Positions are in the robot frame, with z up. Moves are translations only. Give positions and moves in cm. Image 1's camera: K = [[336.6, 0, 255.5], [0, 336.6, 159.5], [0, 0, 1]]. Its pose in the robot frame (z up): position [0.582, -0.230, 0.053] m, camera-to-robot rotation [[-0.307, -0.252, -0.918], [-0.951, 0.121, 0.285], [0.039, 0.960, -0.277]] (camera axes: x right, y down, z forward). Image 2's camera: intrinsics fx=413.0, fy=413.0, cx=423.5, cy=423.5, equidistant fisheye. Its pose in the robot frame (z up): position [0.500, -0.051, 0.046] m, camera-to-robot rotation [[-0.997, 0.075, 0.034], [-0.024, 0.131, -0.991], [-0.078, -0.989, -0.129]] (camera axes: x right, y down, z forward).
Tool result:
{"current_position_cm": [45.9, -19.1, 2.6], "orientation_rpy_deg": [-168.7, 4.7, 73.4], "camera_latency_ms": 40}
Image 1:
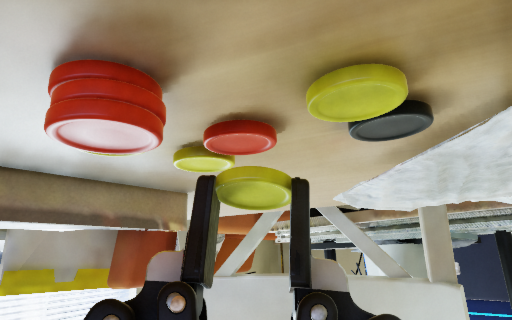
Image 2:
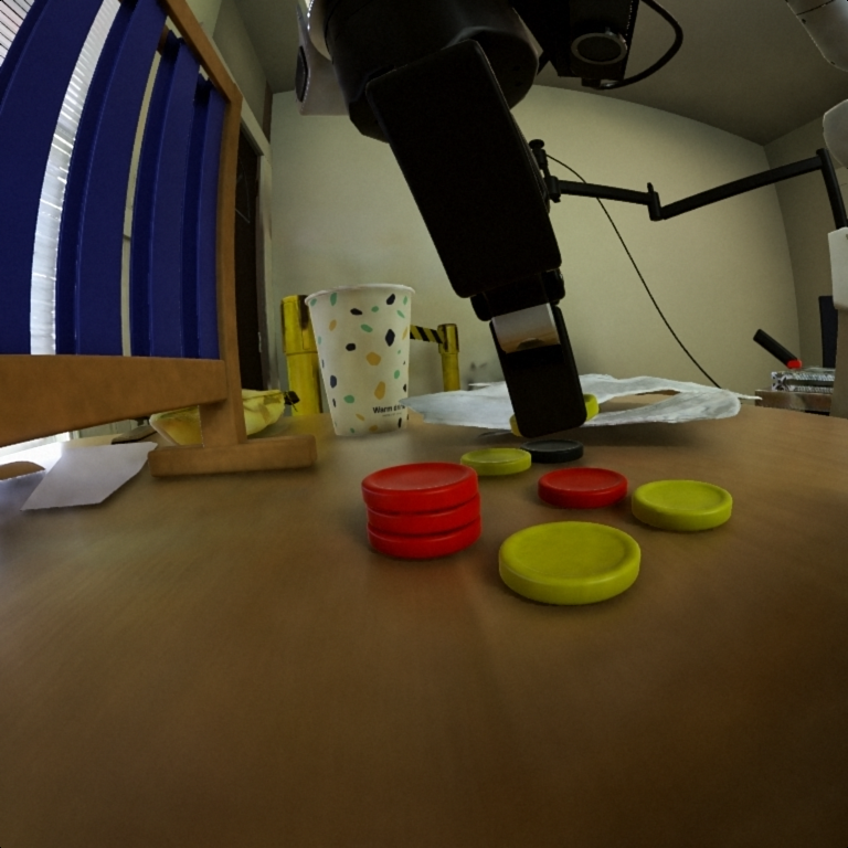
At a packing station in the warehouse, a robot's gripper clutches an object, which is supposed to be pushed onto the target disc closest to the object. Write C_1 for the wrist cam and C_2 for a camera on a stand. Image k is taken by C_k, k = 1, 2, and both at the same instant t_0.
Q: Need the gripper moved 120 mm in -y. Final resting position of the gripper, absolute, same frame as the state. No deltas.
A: [45.9, -31.1, 2.6]
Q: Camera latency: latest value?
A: 40 ms
